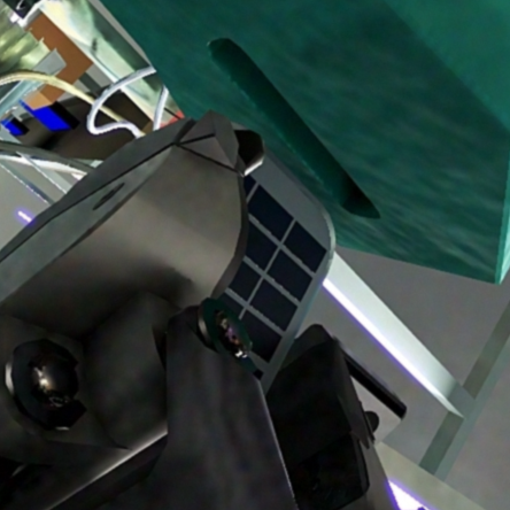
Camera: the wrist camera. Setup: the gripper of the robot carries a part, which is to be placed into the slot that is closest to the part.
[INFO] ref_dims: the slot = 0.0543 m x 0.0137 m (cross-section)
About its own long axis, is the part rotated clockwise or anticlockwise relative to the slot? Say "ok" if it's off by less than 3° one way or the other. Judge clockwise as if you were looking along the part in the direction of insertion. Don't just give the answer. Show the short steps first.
Across its leading end, its midline runs from (227, 116) to (322, 214)
Matched to the slot, that would run from (223, 116) to (327, 215)
So it's rolled about 5° clockwise
Answer: Clockwise
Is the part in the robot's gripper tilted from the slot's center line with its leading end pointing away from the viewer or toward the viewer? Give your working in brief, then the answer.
If it were straight, the part would be seen about 70° from end-on
It's seen about 66° from end-on
Its tail end leans 70 - 66 = 4° toward the viewer, so its leading end points away from the viewer
Answer: Away
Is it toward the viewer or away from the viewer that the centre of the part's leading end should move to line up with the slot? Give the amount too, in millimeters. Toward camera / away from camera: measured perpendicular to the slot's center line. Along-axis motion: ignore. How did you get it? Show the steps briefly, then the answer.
Leading end at (278, 169), slot at (298, 137)
Gap along the axis ≈ 1.6 mm
Pushed straight in, it lands at (282, 164)
Its miss has a component of 30.2 px away from the viewer
Scale that way ≈ 1.6 px/mm
Offset = 30.2 / 1.6 = 18.9 mm
Answer: Toward, 18.9 mm
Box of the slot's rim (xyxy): [199, 34, 387, 221]
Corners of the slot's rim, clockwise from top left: (199, 45), (230, 34), (387, 221), (348, 214)
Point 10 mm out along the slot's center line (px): (271, 172)
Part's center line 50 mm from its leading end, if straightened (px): (145, 339)
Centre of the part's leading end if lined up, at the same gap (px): (293, 143)
